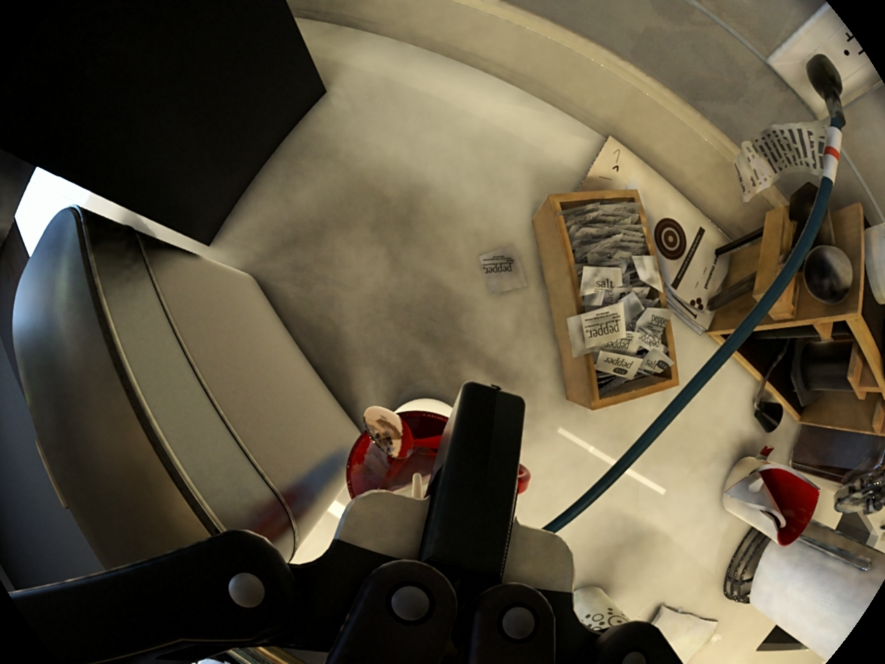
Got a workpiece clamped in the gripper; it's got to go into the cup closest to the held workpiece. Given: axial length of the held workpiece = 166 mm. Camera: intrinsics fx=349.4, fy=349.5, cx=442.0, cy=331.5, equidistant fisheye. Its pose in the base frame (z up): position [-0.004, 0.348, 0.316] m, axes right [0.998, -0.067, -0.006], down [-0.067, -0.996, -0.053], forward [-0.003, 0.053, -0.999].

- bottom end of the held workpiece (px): (417, 476)
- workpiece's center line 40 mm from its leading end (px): (417, 493)
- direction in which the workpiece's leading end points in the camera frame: [-0.07, 0.20, 0.98]
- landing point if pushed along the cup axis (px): (418, 472)
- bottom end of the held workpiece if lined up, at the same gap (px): (417, 486)
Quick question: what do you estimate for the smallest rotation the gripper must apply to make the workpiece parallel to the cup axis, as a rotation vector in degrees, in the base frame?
[8, -5, 0]
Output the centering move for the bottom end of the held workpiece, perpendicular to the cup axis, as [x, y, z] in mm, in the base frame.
[-0.7, -6.3, 0.0]
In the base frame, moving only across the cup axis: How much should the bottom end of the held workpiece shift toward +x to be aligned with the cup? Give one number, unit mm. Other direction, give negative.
-0.7
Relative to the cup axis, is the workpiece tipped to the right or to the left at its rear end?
right
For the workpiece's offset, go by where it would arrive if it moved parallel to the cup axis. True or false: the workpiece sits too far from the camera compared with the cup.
False
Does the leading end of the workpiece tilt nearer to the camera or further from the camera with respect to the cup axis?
further
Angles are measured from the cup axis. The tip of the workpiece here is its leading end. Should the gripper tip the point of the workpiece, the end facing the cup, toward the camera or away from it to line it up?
Toward the camera
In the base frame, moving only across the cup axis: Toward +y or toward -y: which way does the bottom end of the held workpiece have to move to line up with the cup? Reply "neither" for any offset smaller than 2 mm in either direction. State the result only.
-y
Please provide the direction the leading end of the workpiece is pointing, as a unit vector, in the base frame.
[-0.09, -0.14, -0.99]
